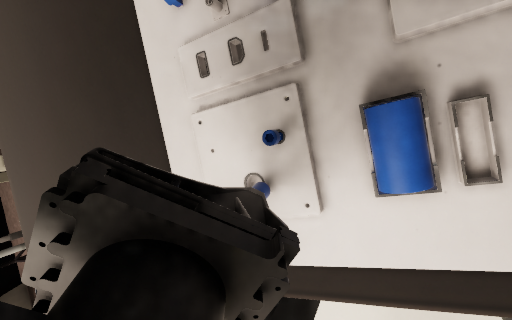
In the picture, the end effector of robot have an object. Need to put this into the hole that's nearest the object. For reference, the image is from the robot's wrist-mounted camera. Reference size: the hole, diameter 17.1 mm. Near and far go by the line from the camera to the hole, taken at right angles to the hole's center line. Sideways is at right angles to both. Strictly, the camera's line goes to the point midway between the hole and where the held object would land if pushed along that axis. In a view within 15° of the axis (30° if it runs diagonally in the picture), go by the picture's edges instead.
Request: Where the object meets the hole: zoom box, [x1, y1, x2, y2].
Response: [240, 130, 340, 230]
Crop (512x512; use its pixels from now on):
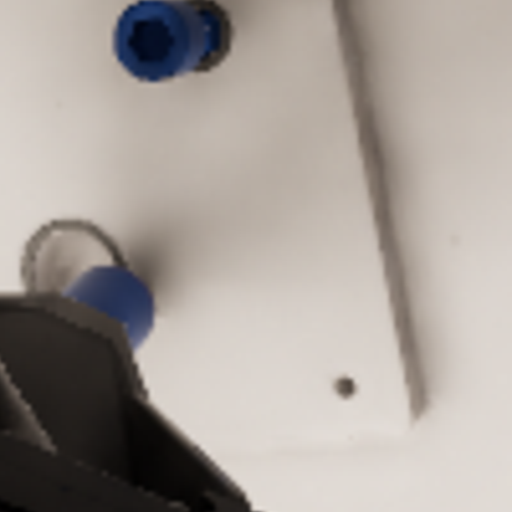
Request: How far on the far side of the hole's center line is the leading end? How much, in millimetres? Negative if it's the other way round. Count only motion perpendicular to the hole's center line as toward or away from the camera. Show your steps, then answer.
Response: Leading end at (111, 308), hole at (73, 277)
Gap along the axis ≈ 5.8 mm
Pushed straight in, it lands at (125, 300)
Its miss has a component of 35.1 px nearer to the camera
Scale that way ≈ 4.99 px/mm
Offset = 35.1 / 4.99 = 7.0 mm
Answer: -7.0
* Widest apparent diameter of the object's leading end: 93 px
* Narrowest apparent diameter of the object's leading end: 83 px
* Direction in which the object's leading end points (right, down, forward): [0.32, -0.21, 0.92]
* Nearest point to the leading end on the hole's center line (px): (58, 284)
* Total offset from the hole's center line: 10.6 mm
